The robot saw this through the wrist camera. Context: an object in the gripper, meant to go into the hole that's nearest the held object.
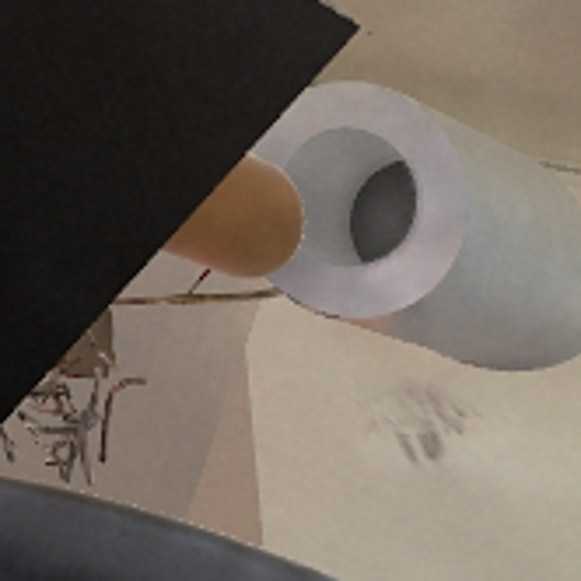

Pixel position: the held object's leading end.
x=255, y=222
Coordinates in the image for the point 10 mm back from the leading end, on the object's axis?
x=223, y=208
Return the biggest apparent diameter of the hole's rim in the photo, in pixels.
141
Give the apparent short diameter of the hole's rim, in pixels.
137
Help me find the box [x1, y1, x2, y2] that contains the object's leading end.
[205, 167, 309, 279]
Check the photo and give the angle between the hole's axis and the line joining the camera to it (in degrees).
29
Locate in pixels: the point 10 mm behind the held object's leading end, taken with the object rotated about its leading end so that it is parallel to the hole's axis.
x=224, y=211
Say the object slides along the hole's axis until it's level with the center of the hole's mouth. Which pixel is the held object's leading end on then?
x=300, y=239
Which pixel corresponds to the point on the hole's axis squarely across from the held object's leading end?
x=300, y=178
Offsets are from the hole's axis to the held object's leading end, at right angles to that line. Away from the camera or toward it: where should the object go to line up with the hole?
Toward it
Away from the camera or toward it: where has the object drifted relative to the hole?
Away from it
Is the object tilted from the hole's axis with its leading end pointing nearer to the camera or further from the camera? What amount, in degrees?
2 deg nearer
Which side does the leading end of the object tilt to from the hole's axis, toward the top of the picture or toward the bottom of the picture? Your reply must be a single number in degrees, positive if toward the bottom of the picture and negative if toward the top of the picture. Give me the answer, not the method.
2
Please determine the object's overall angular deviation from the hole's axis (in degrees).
3
